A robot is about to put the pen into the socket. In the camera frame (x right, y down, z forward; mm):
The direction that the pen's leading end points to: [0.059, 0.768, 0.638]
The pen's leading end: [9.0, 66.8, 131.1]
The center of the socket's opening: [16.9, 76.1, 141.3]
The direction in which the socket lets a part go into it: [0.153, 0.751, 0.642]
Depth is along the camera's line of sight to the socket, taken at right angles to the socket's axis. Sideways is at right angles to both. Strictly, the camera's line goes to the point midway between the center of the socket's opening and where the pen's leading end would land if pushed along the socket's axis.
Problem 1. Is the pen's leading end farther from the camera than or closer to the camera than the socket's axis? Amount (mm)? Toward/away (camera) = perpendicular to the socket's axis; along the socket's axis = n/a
closer, 1 mm
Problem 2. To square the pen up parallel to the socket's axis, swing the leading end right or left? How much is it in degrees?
right, 5.5°
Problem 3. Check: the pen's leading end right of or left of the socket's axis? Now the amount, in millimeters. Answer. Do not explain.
left, 6 mm
